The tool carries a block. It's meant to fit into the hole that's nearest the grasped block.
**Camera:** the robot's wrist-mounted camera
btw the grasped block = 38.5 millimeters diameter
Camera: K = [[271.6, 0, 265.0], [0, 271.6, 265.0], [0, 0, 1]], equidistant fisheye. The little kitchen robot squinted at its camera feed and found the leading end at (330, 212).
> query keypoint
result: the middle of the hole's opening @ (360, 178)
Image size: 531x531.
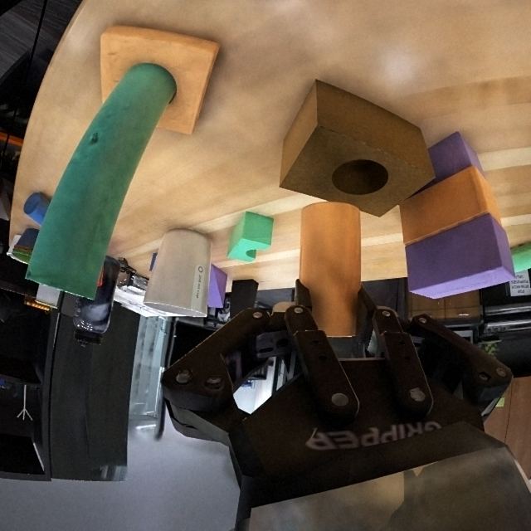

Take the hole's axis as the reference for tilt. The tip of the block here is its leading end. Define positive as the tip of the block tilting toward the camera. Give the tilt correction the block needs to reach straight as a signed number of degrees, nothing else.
-12
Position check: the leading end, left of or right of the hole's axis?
left
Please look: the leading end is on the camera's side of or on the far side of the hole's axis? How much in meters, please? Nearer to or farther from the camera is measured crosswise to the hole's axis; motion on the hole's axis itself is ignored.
0.0012 m to the far side
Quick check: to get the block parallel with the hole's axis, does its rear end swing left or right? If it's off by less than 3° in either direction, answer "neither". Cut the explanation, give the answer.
neither
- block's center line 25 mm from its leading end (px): (330, 250)
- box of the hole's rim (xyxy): [331, 159, 388, 194]
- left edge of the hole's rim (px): (331, 179)
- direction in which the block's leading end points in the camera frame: [0.06, -0.99, 0.13]
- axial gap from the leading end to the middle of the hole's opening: 0.0252 m
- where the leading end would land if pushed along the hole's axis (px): (330, 180)
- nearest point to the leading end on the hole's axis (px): (362, 210)
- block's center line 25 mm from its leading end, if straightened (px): (330, 248)
